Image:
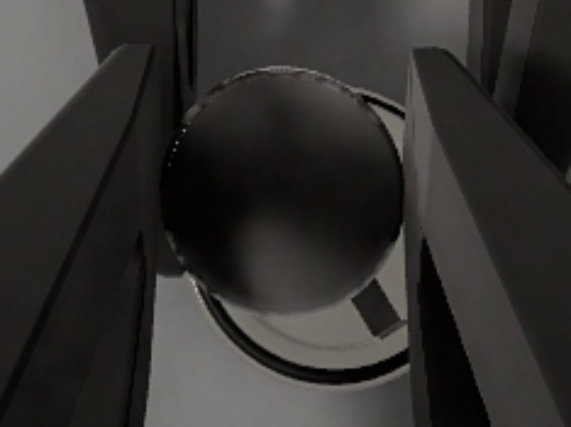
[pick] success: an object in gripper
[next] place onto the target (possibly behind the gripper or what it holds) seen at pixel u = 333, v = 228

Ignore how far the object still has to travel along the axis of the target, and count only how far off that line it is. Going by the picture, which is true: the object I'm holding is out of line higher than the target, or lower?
higher
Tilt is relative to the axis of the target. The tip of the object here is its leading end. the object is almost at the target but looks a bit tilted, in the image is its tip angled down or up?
its tip is angled up.
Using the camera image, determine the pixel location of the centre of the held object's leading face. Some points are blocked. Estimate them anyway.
(282, 187)
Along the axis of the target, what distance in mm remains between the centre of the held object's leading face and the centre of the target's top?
Can't tell exactly when looking along the axis: about 17 to 32 mm. A look from the side would help.
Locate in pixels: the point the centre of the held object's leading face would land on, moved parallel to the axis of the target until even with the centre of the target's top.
(276, 207)
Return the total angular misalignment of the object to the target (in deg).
16°
